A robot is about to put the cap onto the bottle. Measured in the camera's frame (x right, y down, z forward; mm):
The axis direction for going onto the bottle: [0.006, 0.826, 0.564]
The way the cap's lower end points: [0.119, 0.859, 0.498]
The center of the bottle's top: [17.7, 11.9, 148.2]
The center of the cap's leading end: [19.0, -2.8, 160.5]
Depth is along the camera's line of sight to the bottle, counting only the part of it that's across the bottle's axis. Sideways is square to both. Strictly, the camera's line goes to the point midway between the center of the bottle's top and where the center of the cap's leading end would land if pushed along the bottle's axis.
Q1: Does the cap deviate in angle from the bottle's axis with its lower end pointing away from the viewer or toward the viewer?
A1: toward
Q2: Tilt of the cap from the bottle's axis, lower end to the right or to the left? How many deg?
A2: 7° right
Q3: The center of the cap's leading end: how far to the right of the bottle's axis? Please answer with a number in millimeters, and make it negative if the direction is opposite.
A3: -1
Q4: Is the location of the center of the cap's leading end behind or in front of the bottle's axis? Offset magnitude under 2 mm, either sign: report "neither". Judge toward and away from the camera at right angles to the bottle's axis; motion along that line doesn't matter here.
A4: behind
